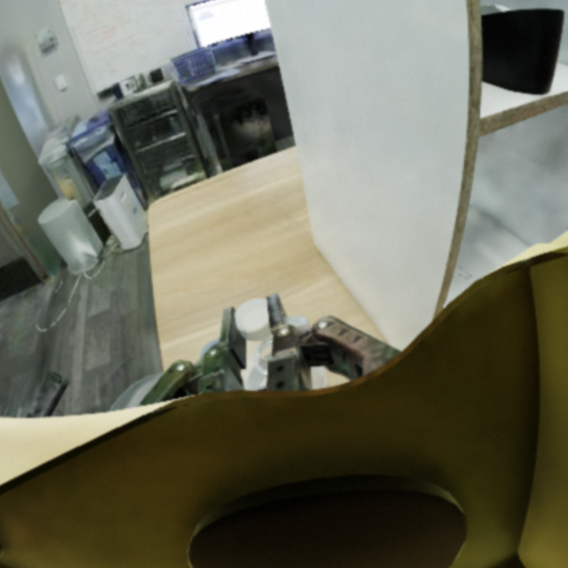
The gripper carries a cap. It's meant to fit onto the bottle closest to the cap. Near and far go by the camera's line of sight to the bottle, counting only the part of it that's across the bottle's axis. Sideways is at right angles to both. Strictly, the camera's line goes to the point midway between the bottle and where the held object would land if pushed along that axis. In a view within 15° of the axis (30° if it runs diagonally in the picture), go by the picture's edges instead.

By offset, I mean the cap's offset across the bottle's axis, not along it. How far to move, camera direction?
4 mm toward the camera.
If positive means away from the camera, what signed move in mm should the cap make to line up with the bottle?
-4 mm
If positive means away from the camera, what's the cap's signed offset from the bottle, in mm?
+4 mm
